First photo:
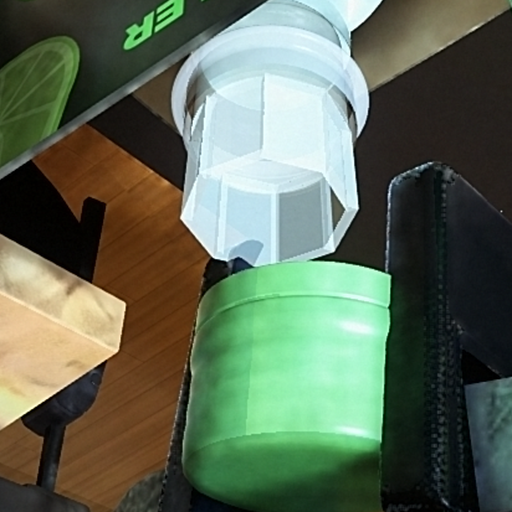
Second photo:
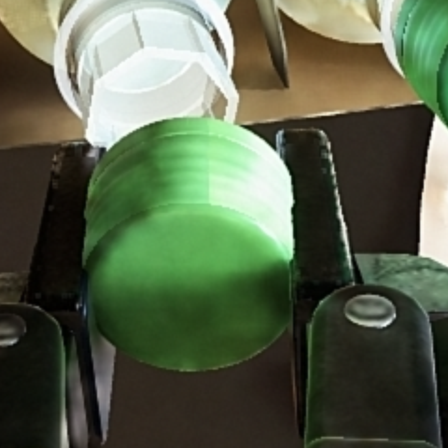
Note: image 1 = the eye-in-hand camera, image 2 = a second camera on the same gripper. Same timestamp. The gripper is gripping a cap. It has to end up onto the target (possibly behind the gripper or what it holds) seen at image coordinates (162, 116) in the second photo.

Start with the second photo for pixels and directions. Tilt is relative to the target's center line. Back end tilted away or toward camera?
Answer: away
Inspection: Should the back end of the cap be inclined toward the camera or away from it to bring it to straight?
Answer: The back end should be inclined 4° toward the camera.
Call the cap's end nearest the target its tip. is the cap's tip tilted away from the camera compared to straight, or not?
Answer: no
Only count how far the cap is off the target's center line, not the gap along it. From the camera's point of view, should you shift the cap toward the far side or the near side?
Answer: The near side
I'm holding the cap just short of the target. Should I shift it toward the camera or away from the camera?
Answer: I should shift it toward the camera.
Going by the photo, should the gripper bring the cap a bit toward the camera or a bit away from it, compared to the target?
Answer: A bit toward the camera, 6.5 mm.
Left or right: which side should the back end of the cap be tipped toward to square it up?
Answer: Right
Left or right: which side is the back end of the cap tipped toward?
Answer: Left
